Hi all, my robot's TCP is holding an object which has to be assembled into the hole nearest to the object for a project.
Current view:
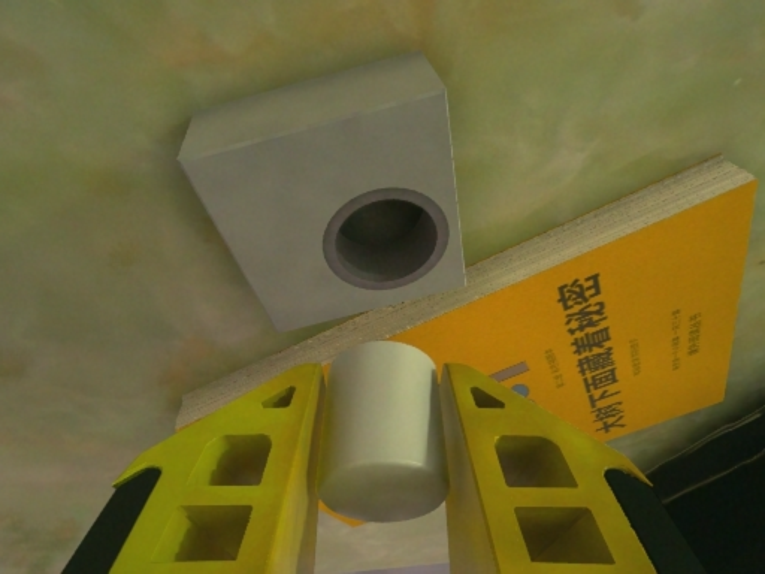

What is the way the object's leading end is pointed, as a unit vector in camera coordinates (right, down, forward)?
[0.00, -0.66, 0.75]
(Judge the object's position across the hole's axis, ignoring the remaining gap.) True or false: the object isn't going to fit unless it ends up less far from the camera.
True
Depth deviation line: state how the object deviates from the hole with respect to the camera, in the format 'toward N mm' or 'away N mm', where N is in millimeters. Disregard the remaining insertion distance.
away 12.7 mm
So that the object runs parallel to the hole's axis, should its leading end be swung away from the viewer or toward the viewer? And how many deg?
toward, 3.6°
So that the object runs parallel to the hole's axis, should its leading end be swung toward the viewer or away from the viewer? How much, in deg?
toward, 3.6°
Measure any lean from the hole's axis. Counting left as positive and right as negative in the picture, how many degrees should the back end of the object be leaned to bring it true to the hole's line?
-8.0°
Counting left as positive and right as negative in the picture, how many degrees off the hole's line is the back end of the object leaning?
8.0°
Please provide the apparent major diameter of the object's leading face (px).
110 px
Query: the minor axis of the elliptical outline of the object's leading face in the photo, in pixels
68 px
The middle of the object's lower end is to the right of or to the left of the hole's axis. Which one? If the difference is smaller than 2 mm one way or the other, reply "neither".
left
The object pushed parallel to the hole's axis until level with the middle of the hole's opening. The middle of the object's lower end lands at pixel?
(366, 286)
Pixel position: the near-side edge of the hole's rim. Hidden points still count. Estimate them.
(378, 200)
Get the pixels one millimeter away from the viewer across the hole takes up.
3.2
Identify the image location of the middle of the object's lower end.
(382, 377)
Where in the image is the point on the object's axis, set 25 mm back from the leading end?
(382, 491)
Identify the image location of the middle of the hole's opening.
(386, 243)
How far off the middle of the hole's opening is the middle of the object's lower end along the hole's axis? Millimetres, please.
29.6 mm
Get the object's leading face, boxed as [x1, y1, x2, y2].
[327, 341, 437, 409]
